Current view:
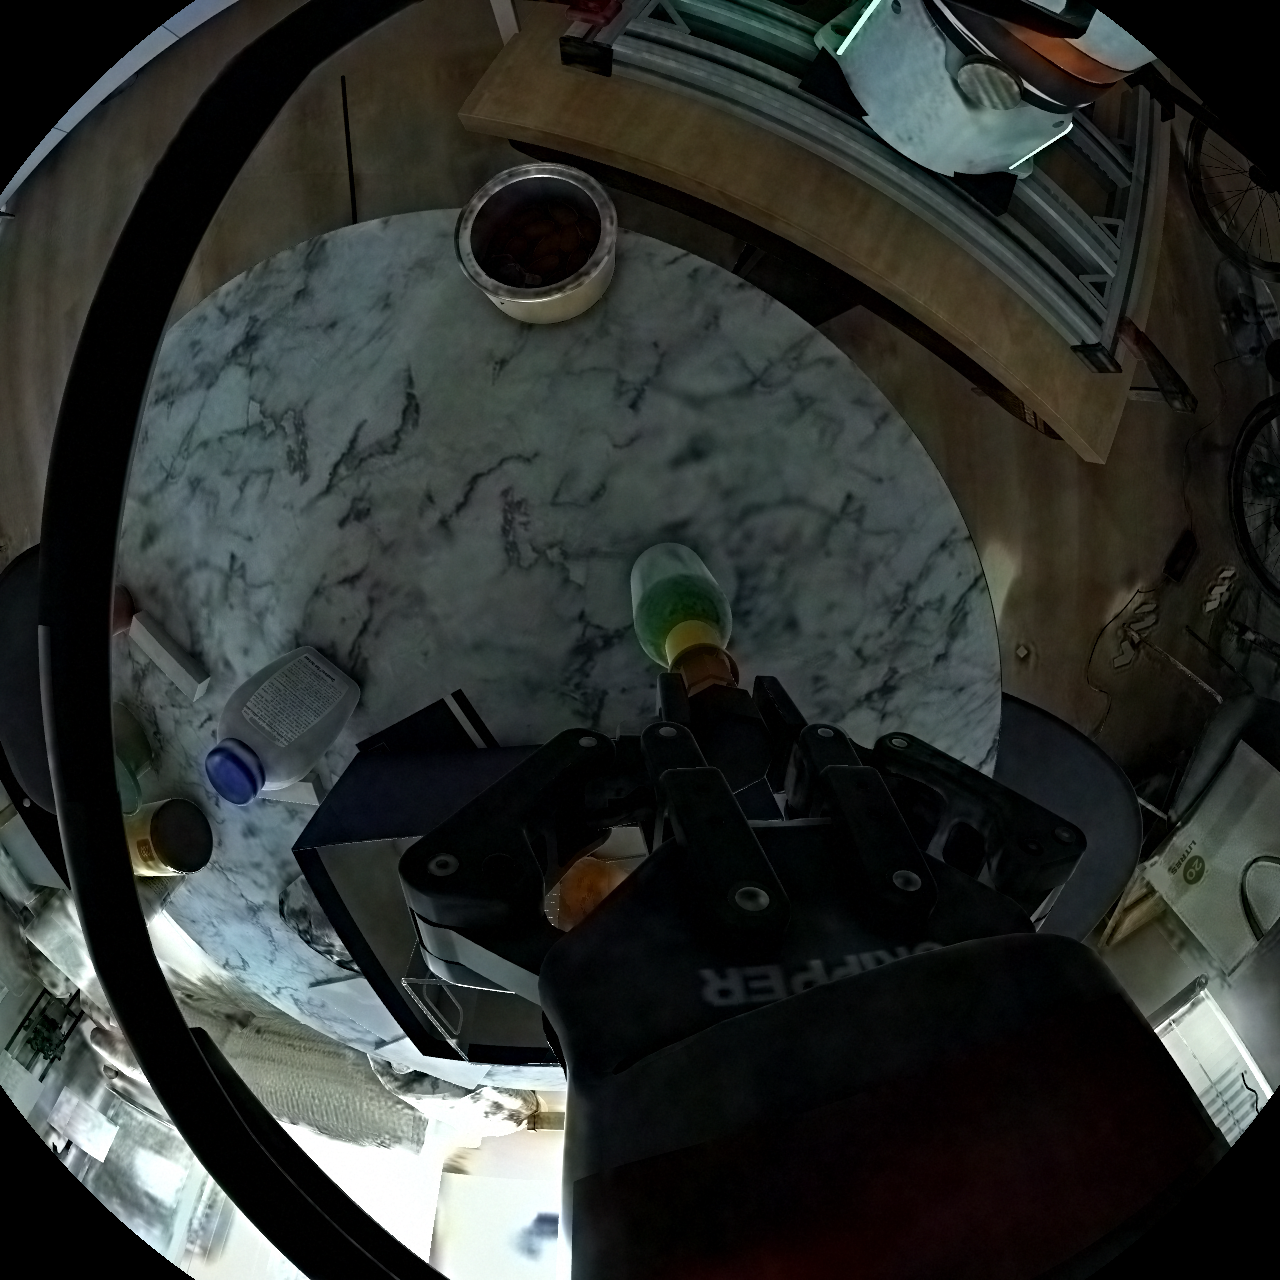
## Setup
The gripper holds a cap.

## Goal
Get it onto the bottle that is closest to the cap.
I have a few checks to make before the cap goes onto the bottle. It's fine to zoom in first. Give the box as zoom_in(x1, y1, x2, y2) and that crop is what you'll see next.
zoom_in(610, 610, 790, 790)
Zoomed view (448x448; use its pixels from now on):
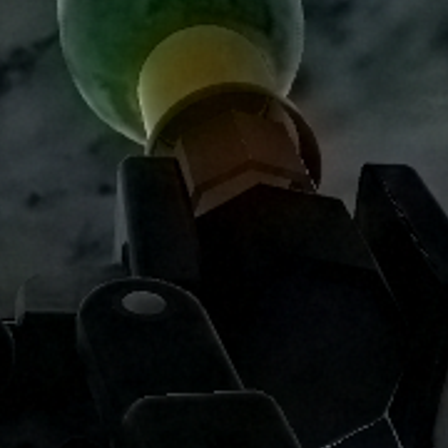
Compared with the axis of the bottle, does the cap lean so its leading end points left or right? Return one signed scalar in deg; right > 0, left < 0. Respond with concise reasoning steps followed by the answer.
Leading end at (267, 275)
20 mm back along its center line: (297, 360)
If it were straight, that would be at (297, 362)
The difference has a component of 0.7 px right
At about 9.05 px/mm, that's 0.7 / 9.05 = 0.1 mm
Its tail end leans asin(0.1 / 20) = 0° that way
So: 0
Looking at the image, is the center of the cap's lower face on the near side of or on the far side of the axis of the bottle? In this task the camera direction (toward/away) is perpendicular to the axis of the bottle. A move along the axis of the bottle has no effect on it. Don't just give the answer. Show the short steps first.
Leading end at (267, 275), bottle at (253, 232)
Gap along the axis ≈ 19.2 mm
Pushed straight on, it lands at (244, 206)
Its miss has a component of 26.8 px to the near side
Scale that way ≈ 6.4 px/mm
Offset = 26.8 / 6.4 = 4.2 mm
So: near side
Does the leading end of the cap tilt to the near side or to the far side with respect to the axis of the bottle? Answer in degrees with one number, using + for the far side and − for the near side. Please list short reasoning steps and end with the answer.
If it were straight, the cap would be seen about 31° from end-on
It's seen about 30° from end-on
Its tail end leans 31 - 30 = 1° to the near side, so its leading end points to the far side
So: +1
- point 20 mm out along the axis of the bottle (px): (278, 305)
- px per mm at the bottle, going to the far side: 6.3
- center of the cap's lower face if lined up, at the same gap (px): (277, 302)
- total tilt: 1°
